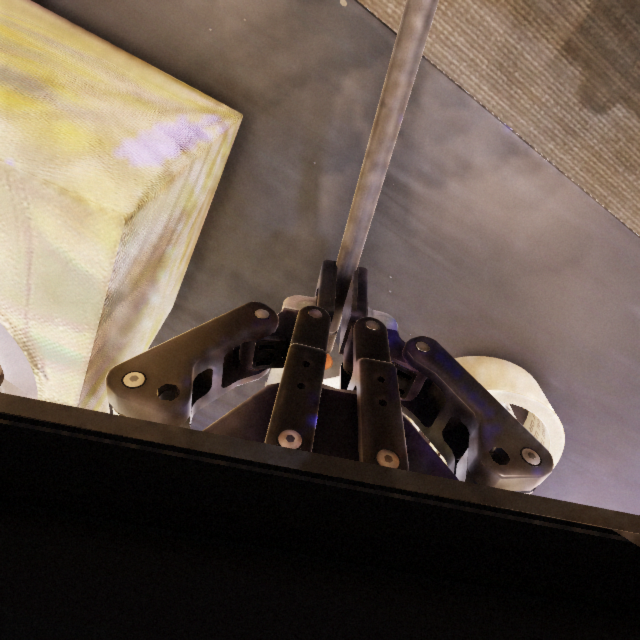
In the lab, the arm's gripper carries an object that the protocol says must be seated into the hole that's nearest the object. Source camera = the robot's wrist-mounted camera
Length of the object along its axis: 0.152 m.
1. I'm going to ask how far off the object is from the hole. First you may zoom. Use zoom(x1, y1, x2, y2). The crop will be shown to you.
zoom(280, 290, 380, 390)
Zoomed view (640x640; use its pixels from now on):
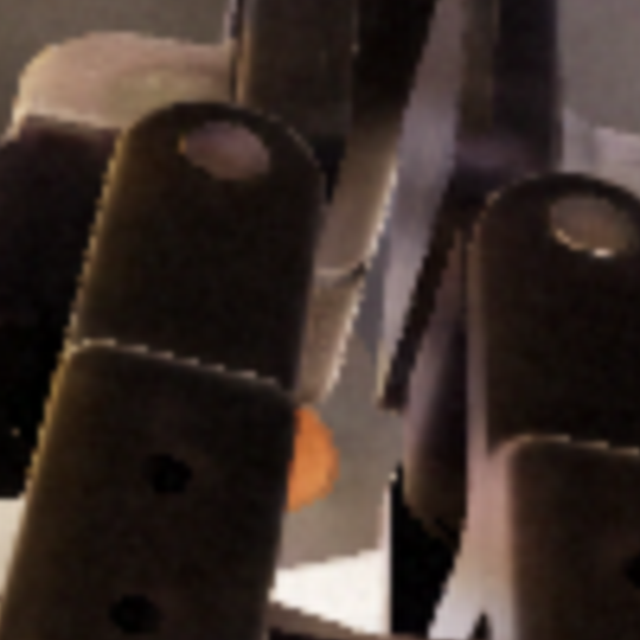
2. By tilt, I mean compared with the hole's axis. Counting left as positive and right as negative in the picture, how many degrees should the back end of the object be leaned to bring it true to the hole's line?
-6°
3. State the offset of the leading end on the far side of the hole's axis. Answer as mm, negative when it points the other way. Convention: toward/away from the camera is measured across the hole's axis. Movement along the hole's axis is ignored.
4.8
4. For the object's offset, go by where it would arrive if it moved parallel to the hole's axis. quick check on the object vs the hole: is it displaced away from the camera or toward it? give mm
away from the camera, 4.8 mm
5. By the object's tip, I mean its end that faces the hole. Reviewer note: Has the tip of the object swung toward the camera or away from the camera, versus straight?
The tip has swung 3° toward the camera.
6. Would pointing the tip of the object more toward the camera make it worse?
Yes
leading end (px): (274, 375)
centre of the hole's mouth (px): (249, 440)
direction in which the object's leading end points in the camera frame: [-0.20, 0.74, 0.64]
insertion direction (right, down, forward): [-0.28, 0.67, 0.68]
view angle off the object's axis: 47°
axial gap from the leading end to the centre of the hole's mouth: 2.7 mm
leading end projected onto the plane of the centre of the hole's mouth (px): (264, 396)
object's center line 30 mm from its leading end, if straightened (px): (395, 108)
